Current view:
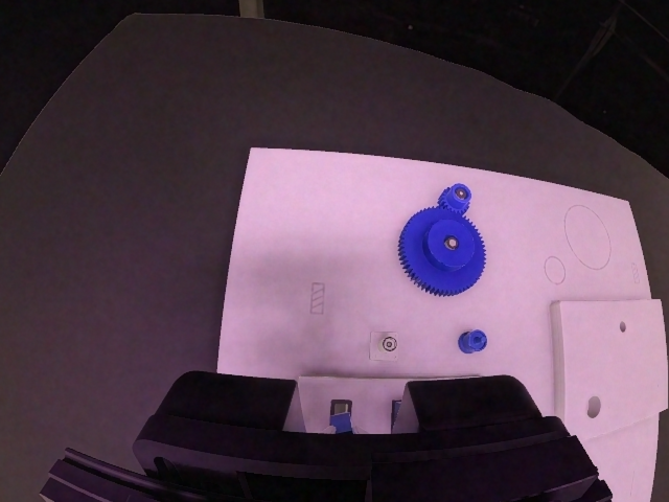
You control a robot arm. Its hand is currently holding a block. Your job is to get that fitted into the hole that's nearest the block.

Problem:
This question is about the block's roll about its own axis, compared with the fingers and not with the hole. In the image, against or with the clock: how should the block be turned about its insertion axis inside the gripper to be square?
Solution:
with the clock

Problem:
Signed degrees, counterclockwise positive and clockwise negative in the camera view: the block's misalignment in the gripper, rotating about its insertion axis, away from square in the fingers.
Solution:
13°

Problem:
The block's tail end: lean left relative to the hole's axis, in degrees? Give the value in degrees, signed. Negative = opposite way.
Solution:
+5

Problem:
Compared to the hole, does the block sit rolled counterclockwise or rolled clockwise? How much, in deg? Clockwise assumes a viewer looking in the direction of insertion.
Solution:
counterclockwise, 14°

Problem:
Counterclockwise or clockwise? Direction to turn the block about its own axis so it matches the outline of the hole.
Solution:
clockwise

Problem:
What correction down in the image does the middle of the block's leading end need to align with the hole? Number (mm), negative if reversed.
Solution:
-2.6

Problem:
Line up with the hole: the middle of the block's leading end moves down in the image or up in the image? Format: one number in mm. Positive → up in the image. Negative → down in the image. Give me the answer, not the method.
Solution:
+2.6

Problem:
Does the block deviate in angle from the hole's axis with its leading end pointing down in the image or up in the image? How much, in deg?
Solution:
up, 3°
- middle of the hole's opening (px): (340,420)
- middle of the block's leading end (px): (344,429)
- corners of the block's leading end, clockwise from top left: (334,414), (346,412), (353,444), (341,447)
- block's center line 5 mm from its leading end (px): (344,431)
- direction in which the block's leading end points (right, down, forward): [0.02, 0.30, 0.95]
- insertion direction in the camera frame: [-0.07, 0.35, 0.93]
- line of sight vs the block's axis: 13°
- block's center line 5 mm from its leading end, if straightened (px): (344,431)
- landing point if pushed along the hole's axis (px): (340,424)
